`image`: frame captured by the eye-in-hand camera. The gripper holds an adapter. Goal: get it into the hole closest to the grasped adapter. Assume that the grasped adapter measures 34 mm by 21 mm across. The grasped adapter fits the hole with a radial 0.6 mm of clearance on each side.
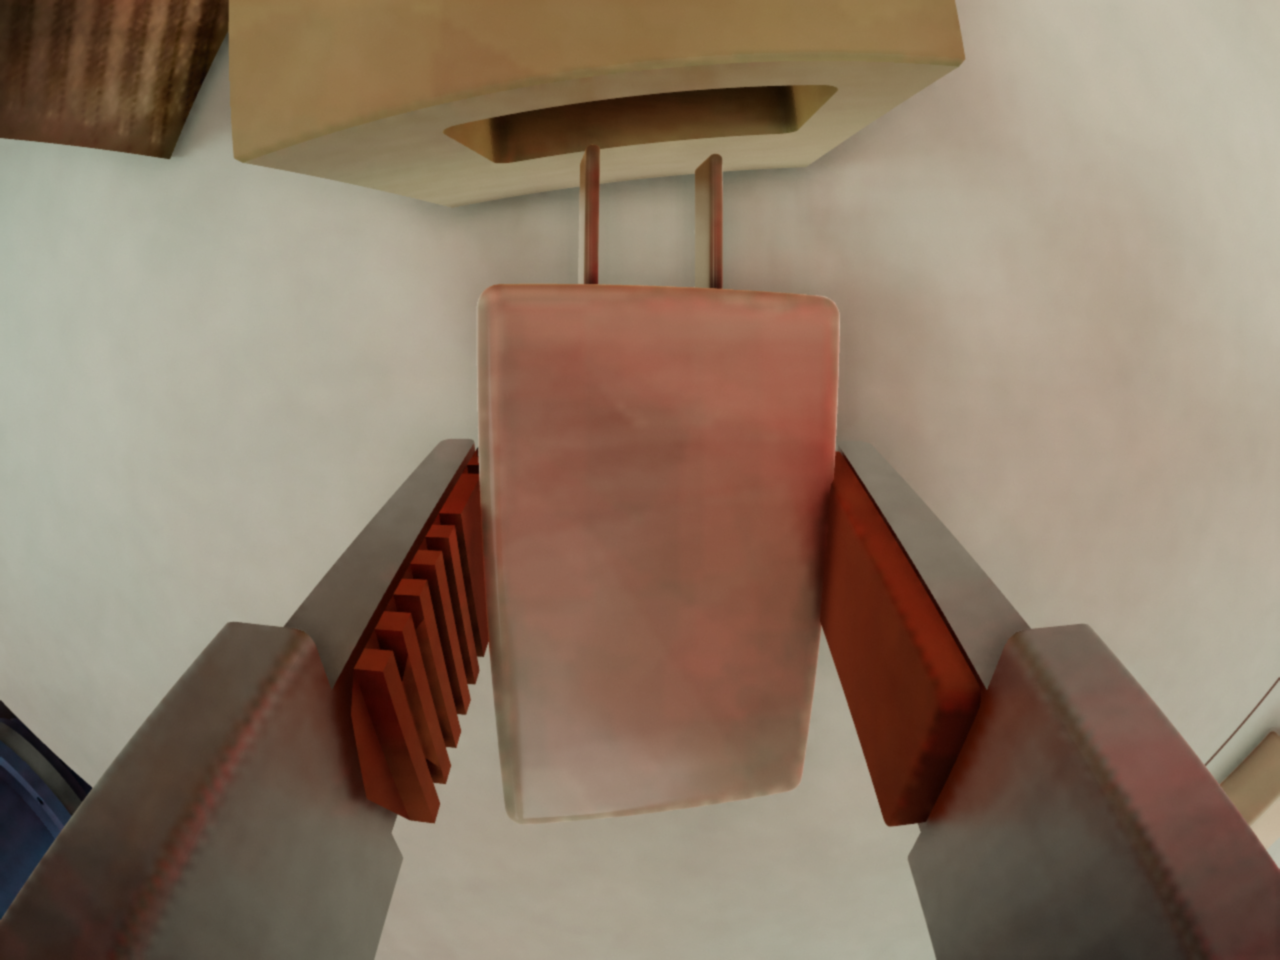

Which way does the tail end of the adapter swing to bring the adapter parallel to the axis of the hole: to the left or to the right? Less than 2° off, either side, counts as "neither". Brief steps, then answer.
Leading end at [650, 155]
50 mm back along its center line: [645, 619]
If it were straight, that would be at [693, 592]
The difference has a component of 48.4 px to the left
At about 8.65 px/mm, that's 48.4 / 8.65 = 5.6 mm
Its tail end leans asin(5.6 / 50) = 6° that way, so its leading end points to the right
So: Right

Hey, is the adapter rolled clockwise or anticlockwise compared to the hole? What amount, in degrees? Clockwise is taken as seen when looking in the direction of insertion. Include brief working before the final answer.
Across its leading end, its midline runs from [583, 152] to [714, 161]
Matched to the hole, that would run from [583, 157] to [717, 157]
So it's rolled about 14° clockwise
So: Clockwise, 14°

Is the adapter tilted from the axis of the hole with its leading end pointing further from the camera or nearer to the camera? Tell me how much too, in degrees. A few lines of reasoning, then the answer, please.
If it were straight, the adapter would be seen about 80° from end-on
It's seen about 72° from end-on
Its tail end leans 80 - 72 = 8° nearer to the camera, so its leading end points further from the camera
So: Further, 8°

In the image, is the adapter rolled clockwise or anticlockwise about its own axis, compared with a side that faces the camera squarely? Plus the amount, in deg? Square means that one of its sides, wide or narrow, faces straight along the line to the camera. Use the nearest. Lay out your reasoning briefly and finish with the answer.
Across its leading end, its midline runs from [583, 152] to [714, 161]
Square to the camera, that would run from [582, 156] to [717, 157]
So it's rolled about 12° clockwise
So: Clockwise, 12°

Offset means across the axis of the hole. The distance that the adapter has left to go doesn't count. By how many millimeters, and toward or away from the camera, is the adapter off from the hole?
2.9 mm away from the camera.

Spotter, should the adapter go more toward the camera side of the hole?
Yes

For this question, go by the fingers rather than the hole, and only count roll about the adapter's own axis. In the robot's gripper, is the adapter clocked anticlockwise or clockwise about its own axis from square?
Clockwise

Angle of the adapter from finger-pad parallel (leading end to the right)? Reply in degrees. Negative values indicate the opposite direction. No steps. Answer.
0

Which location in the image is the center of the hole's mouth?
[642, 123]

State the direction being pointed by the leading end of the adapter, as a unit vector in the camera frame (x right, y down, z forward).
[0.01, -0.98, -0.18]

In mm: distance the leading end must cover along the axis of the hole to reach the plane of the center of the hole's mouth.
3.0 mm

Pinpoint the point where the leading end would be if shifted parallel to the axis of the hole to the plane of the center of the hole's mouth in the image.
[646, 128]
